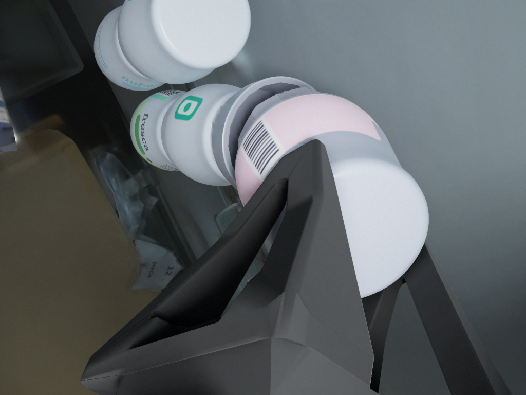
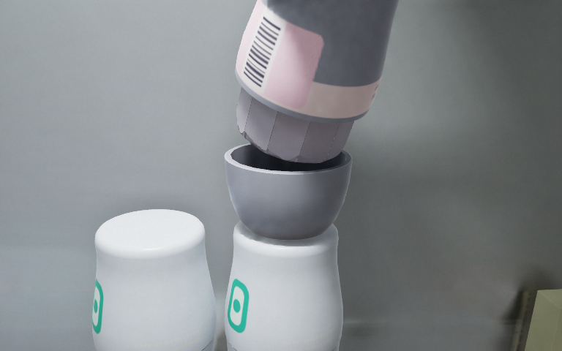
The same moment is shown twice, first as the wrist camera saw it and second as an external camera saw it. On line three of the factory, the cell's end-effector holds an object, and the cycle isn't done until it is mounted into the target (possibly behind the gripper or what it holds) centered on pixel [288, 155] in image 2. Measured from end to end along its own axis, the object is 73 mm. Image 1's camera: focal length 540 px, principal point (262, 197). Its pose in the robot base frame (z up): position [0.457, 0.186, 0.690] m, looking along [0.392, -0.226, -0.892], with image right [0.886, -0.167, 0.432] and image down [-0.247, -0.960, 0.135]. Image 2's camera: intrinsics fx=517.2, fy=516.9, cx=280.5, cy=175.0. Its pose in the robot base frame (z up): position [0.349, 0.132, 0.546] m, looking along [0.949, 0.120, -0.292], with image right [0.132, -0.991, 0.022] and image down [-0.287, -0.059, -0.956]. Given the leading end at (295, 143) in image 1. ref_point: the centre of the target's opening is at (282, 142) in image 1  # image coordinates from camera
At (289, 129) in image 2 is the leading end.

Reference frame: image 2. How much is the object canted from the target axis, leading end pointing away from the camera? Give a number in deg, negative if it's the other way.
20
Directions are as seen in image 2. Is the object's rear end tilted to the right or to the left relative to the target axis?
right
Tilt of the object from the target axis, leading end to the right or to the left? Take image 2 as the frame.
left
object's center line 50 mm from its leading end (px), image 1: (331, 201)
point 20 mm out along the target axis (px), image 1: (306, 144)
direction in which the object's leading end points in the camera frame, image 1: [-0.17, -0.45, 0.87]
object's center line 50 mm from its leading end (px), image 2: (325, 13)
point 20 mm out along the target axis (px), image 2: (289, 107)
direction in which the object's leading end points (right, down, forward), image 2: [-0.24, 0.77, 0.58]
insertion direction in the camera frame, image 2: [-0.02, 0.96, 0.29]
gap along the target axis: 10.8 mm
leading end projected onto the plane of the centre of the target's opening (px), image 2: (289, 155)
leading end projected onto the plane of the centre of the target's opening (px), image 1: (282, 142)
